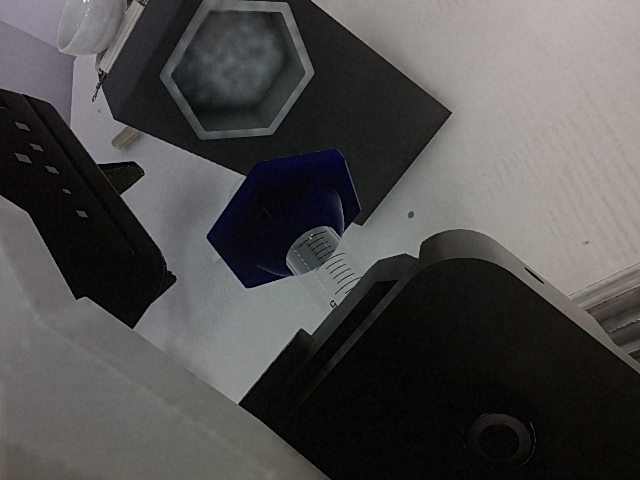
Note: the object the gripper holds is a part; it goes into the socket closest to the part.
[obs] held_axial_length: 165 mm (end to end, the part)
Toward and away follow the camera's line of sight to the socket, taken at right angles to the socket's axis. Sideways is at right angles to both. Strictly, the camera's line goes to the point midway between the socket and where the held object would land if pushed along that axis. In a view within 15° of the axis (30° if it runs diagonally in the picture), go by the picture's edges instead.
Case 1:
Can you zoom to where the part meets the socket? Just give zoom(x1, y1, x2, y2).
zoom(0, 0, 390, 390)
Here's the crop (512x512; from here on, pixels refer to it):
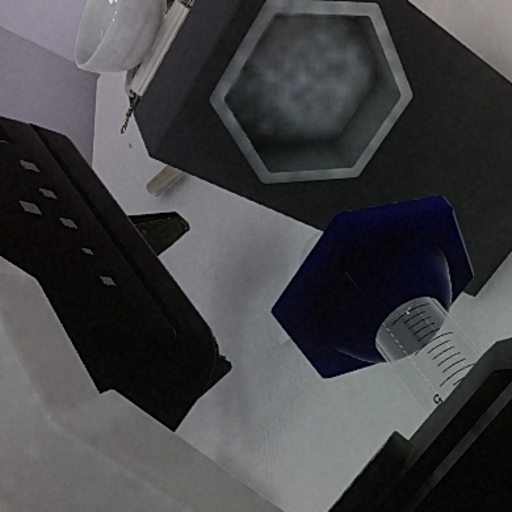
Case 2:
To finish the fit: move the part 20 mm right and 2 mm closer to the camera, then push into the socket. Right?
No. Tilt the part's back end 3° left and 7° closer to the camera, pivoting on its leading end. Then make that move, and guide it straight in.
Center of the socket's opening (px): (317, 97)
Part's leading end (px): (375, 285)
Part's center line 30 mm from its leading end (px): (436, 361)
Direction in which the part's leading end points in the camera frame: [-0.53, -0.63, 0.57]
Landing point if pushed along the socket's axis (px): (275, 136)
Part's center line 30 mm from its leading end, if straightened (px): (425, 359)
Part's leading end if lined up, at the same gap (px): (431, 235)
